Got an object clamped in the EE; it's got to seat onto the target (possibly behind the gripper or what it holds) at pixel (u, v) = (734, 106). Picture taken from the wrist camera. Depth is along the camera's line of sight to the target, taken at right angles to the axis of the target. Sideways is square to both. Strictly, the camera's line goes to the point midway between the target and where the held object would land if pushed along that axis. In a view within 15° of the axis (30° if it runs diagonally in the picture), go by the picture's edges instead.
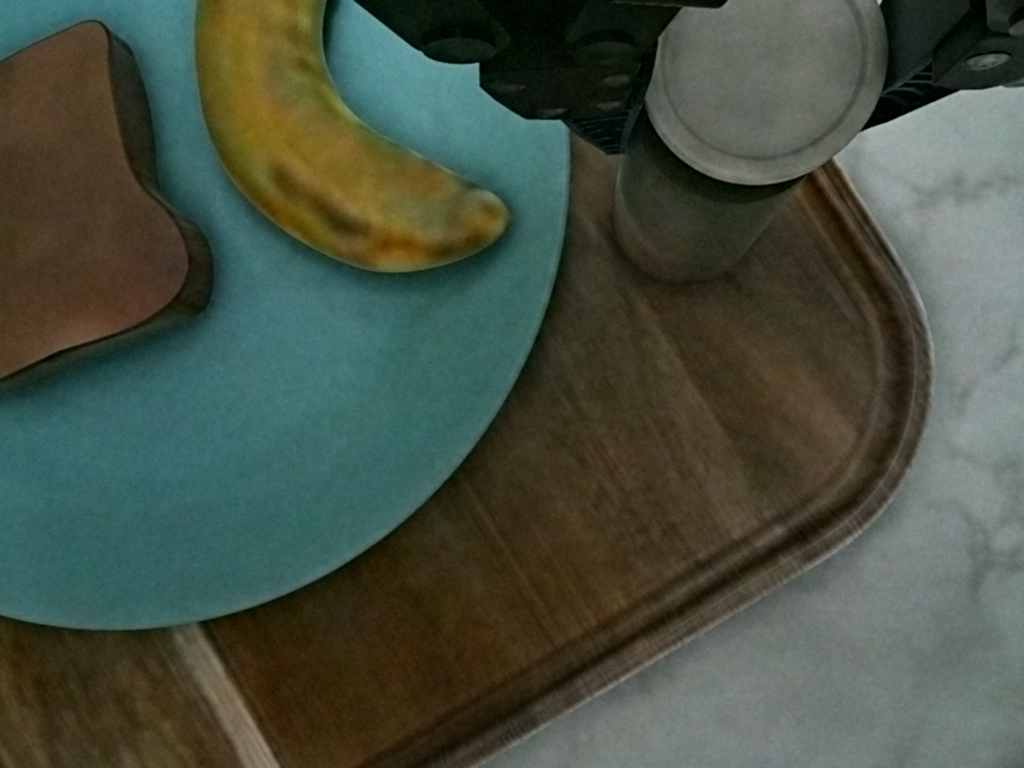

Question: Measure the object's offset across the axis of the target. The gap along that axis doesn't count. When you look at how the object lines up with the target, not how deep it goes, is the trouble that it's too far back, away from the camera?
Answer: Yes

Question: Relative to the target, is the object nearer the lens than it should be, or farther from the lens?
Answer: Farther

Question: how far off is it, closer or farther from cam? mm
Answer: farther, 2.6 mm

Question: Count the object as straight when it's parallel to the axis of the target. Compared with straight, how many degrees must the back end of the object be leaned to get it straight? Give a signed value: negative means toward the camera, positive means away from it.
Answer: +3°

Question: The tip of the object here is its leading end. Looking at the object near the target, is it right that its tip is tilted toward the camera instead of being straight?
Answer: No

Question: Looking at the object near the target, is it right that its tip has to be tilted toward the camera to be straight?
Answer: Yes

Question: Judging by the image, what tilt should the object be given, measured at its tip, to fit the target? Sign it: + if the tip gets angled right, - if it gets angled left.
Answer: 2°

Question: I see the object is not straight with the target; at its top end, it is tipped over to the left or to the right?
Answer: It is tipped to the right.

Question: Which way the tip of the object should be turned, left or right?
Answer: It should be turned to the right.
